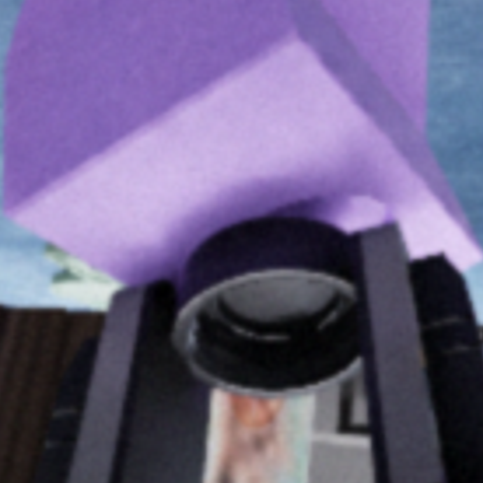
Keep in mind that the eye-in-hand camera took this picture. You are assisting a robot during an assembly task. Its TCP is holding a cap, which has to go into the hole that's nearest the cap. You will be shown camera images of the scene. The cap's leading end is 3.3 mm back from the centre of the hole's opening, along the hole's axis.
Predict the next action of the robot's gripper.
Tilt the cap's rear end 12 degrees right and 8 degrees away from the camera, pivoting on its leading end. Shift the cap 5.4 mm right and 2.8 mm away from the camera. Then guide it straight in.
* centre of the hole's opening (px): [309, 258]
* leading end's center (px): [278, 278]
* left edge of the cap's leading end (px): [182, 294]
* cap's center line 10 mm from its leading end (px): [279, 336]
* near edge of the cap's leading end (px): [260, 211]
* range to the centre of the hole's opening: 12.9 cm
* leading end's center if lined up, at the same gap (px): [315, 276]
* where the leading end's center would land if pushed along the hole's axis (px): [273, 260]
